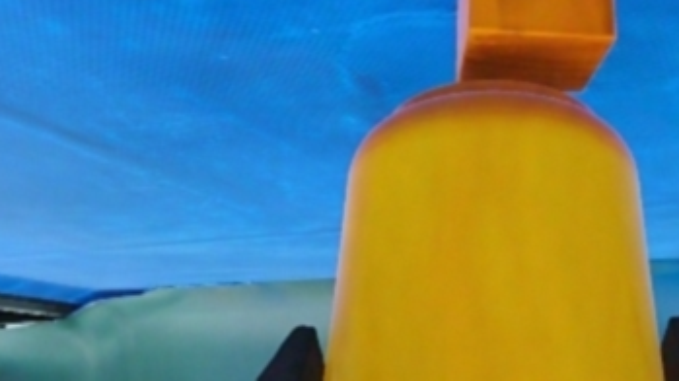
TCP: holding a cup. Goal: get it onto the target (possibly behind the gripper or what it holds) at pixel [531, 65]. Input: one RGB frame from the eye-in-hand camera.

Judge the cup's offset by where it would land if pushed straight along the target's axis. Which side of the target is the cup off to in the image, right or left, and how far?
Left, 6.9 mm
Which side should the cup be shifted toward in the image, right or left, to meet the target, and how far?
Right, 6.9 mm
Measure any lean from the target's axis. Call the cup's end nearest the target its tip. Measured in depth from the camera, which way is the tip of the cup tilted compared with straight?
Away from the camera
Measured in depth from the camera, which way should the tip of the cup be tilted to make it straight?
Toward the camera
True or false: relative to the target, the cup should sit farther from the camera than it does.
False
